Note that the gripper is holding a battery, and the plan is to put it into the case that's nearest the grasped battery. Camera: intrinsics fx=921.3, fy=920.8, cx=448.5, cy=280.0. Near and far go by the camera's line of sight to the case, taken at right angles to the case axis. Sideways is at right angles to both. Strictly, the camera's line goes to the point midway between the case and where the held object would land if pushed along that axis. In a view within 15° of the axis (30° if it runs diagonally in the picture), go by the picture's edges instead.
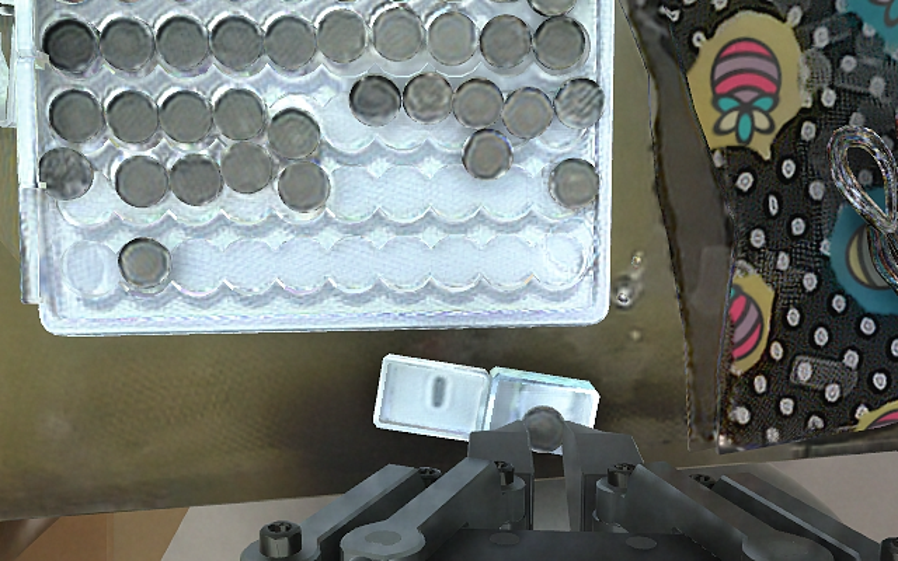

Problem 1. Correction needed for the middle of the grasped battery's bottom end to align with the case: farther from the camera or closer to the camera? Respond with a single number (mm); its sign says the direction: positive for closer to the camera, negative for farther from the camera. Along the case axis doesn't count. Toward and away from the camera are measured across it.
2.1
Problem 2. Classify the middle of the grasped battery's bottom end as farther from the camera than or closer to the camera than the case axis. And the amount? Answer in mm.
Farther, 2.1 mm
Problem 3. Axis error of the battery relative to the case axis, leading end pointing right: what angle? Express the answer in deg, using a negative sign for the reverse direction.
3
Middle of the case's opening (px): (540, 416)
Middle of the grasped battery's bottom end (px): (542, 427)
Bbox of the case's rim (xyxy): [487, 379, 594, 453]
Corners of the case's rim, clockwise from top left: (498, 379), (594, 394), (583, 453), (487, 438)
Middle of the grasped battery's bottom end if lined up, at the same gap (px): (542, 418)
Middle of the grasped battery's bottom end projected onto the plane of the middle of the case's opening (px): (541, 425)
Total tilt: 8 degrees
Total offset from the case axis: 2.3 mm
